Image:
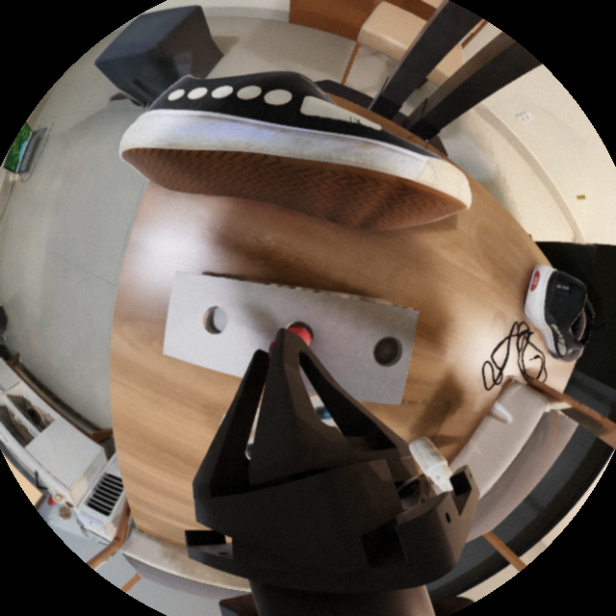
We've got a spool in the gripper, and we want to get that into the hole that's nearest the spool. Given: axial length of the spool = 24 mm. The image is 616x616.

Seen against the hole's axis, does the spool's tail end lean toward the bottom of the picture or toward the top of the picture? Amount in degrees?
Unclear from this view: somewhere between 37° up and 22° down. I'd look again from closer, or from another side.
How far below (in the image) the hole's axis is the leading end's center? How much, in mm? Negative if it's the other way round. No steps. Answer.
1
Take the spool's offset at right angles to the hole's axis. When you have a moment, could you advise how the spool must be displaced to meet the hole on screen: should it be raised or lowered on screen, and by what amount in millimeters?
Raised, 1 mm
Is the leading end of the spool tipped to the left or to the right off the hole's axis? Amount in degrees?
Unclear from this view: somewhere between 35° left and 24° right. I'd look again from closer, or from another side.
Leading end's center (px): (297, 339)
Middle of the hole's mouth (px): (297, 336)
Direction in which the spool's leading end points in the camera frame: [0.27, -0.20, 0.94]
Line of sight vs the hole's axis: 8°
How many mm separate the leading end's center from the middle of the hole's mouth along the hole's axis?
Can't tell exactly from nearly end-on: about 0 to 10 mm. A side view would settle it.
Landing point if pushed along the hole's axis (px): (298, 338)
